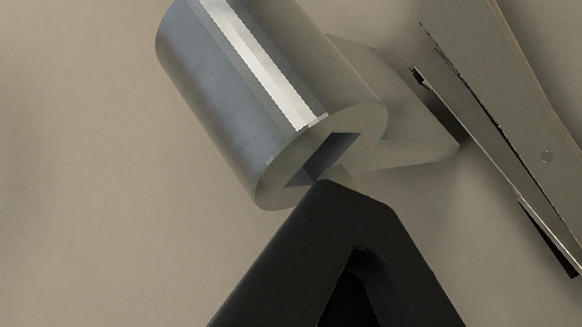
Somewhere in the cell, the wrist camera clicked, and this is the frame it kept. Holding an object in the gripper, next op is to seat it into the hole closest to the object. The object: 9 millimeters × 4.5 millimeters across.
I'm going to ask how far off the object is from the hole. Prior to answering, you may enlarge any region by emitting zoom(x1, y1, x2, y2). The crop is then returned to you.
zoom(220, 100, 390, 270)
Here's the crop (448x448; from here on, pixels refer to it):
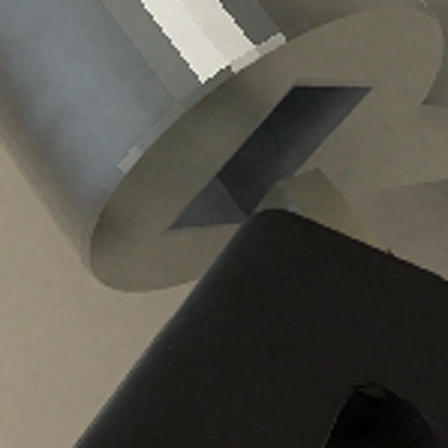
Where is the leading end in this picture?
(263, 217)
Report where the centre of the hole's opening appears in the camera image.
(270, 158)
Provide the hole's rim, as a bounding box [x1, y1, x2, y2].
[167, 85, 373, 230]
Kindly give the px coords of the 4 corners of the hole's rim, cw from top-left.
(294, 85), (373, 86), (250, 222), (167, 230)
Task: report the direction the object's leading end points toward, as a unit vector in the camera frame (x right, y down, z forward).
[-0.60, -0.73, 0.33]
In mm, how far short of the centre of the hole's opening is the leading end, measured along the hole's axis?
2 mm
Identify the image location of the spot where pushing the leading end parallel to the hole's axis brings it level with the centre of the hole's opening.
(249, 198)
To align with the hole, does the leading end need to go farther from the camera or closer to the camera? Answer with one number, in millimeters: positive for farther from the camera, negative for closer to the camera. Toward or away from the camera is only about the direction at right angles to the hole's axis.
-3
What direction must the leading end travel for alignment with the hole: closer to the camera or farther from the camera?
closer
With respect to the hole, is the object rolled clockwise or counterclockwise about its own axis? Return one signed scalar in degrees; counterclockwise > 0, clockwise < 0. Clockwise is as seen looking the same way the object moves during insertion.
10.7
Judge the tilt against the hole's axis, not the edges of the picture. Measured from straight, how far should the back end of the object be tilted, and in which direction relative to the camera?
4.3°, toward the camera
